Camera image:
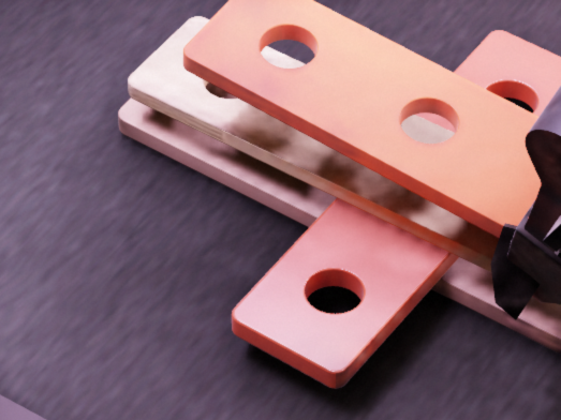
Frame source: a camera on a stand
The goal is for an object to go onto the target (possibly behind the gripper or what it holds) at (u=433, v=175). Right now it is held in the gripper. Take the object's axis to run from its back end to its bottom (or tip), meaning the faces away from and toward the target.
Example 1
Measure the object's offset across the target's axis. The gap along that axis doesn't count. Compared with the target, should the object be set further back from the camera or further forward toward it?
Further back
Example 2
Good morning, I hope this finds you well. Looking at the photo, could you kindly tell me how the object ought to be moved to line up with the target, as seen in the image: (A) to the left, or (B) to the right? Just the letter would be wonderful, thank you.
B
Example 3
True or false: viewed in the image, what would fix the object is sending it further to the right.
True
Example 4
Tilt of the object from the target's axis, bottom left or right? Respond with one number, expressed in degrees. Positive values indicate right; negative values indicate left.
-2
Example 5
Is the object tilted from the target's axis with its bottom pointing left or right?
left
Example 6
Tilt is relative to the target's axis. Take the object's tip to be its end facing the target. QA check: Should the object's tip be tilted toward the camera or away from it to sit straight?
The tip should be tilted 5° toward the camera.
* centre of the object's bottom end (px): [427, 137]
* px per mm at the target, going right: 4.6
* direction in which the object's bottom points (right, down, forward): [-0.02, 0.60, 0.80]
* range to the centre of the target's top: 52.3 cm
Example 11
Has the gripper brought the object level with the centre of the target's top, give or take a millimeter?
no
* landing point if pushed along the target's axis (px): [423, 185]
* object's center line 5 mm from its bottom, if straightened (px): [428, 120]
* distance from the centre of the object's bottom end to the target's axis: 4 mm
